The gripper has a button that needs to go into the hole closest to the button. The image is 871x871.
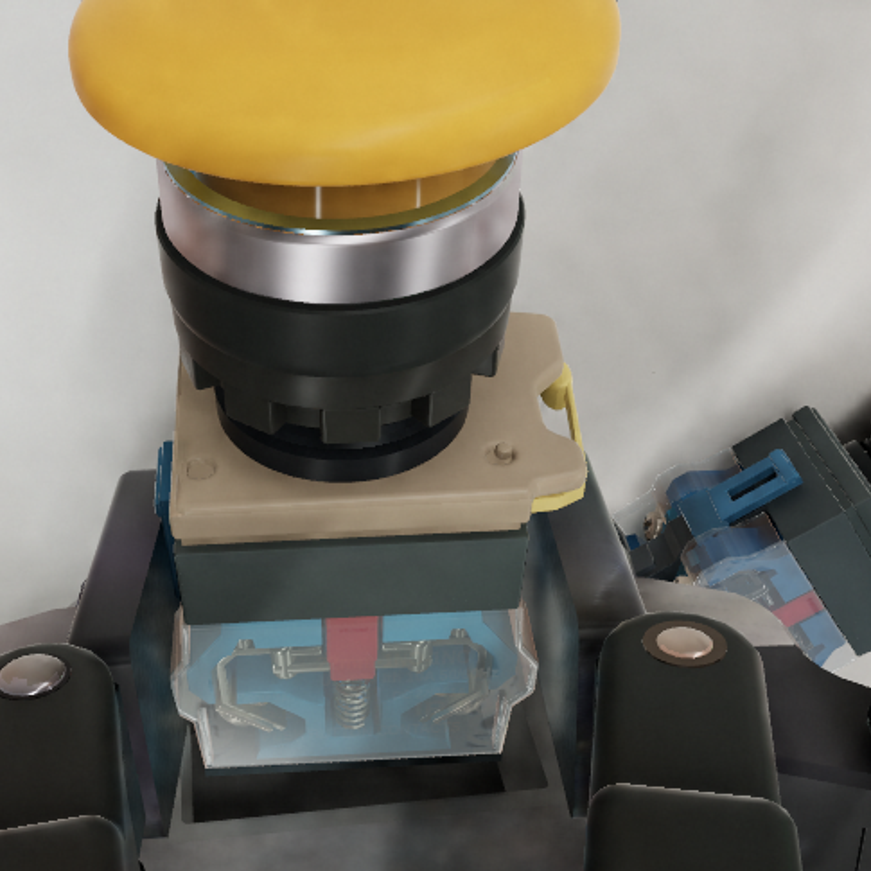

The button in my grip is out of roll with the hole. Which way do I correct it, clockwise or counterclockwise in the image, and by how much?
Counterclockwise, by 4°.
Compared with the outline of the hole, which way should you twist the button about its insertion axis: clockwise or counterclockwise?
Twist it counterclockwise.
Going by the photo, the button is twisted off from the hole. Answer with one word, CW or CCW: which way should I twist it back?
CCW
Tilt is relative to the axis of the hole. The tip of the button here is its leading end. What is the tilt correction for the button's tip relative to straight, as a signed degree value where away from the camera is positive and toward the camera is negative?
-9°
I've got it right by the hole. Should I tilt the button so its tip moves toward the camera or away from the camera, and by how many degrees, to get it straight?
Tip toward the camera, 9°
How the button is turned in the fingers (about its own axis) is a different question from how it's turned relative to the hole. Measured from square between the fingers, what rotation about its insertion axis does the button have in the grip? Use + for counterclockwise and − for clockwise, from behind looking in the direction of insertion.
2°
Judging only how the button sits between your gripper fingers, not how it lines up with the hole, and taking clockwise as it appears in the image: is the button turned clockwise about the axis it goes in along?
No
